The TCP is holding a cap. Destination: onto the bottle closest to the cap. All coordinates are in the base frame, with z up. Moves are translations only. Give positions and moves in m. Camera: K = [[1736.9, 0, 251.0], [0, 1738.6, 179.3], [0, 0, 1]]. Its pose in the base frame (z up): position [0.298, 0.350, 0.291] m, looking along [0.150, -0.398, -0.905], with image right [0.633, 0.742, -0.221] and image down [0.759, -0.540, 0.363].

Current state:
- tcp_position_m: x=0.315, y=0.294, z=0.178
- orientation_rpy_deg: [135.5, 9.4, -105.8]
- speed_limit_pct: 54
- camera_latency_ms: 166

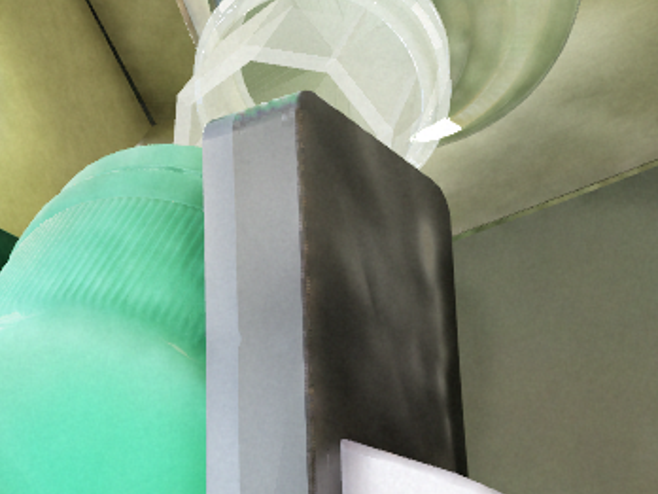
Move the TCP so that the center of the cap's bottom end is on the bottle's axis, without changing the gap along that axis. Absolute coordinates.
x=0.315, y=0.294, z=0.178

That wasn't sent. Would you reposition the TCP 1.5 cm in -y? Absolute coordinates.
x=0.315, y=0.279, z=0.178
